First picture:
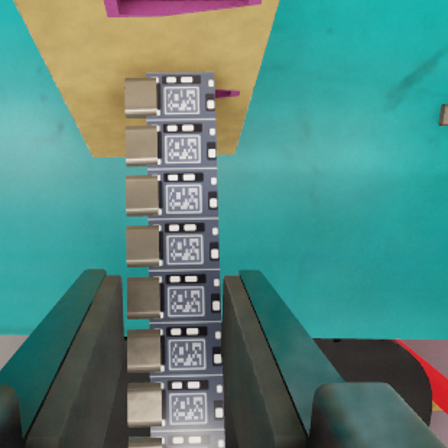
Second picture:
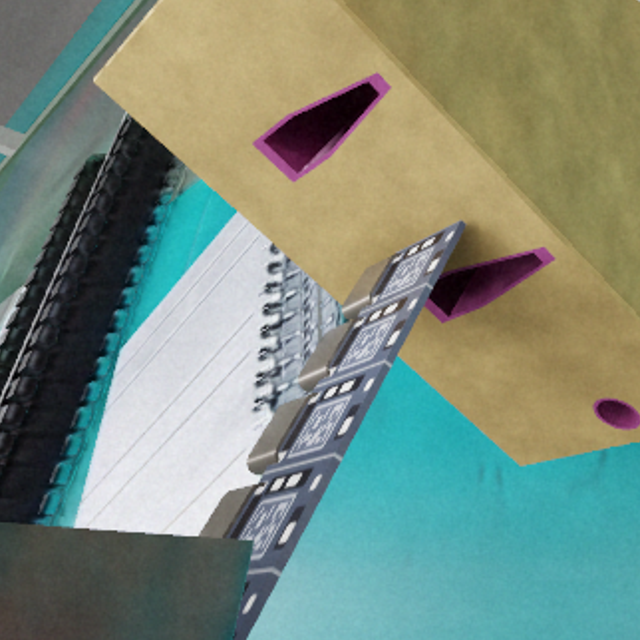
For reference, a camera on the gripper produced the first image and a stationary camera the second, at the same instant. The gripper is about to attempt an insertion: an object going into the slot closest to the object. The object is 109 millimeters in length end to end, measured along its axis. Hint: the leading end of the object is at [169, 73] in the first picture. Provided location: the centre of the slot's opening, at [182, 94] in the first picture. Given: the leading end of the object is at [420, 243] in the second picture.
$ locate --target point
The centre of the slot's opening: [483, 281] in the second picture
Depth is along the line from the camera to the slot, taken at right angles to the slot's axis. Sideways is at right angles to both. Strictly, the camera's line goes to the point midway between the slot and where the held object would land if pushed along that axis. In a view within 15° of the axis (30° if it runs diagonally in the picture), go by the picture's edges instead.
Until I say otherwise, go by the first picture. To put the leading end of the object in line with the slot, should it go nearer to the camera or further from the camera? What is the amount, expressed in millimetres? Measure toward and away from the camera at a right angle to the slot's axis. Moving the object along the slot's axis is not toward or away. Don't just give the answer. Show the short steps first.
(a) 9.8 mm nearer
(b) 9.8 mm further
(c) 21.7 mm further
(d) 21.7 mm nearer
The first picture: leading end at [169, 73], slot at [182, 94]
The second picture: leading end at [420, 243], slot at [483, 281]
Let g be the gap along the axis, d the offset away from the first picture's camera, and s the offset to the right in the first picture
s ≈ -2.9 mm
In the first picture it looks -4.4 mm out along the axis: 0.86 g + 0.5 d + 0.01 s = -4.4
In the second picture it looks -10.1 mm across the axis (right is positive): 0.91 d + 0.41 s = -10.1
Solving: g = 0.6 mm, d = -9.8 mm
Final answer: b

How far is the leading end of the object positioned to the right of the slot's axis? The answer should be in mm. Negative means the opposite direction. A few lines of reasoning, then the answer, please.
Leading end at [169, 73], slot at [182, 94]
Gap along the axis ≈ 0.6 mm
Pushed straight in, it lands at [169, 70]
Its miss has a component of 12.5 px to the left
Scale that way ≈ 4.32 px/mm
Offset = 12.5 / 4.32 = 2.9 mm
Final answer: -2.9

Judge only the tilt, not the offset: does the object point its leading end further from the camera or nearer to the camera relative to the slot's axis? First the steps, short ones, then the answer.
If it were straight, the object would be seen about 57° from end-on
It's seen about 62° from end-on
Its back end leans 62 - 57 = 5° further from the camera, so its leading end points nearer to the camera
Final answer: nearer
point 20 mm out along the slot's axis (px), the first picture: [185, 173]
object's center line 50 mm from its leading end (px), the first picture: [177, 301]
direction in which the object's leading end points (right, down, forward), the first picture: [-0.04, -1.00, 0.09]
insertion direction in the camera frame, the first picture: [-0.03, -0.99, 0.16]
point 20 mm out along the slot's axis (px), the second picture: [413, 402]
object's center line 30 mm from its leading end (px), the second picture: [304, 446]
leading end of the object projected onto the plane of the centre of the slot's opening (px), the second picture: [422, 240]
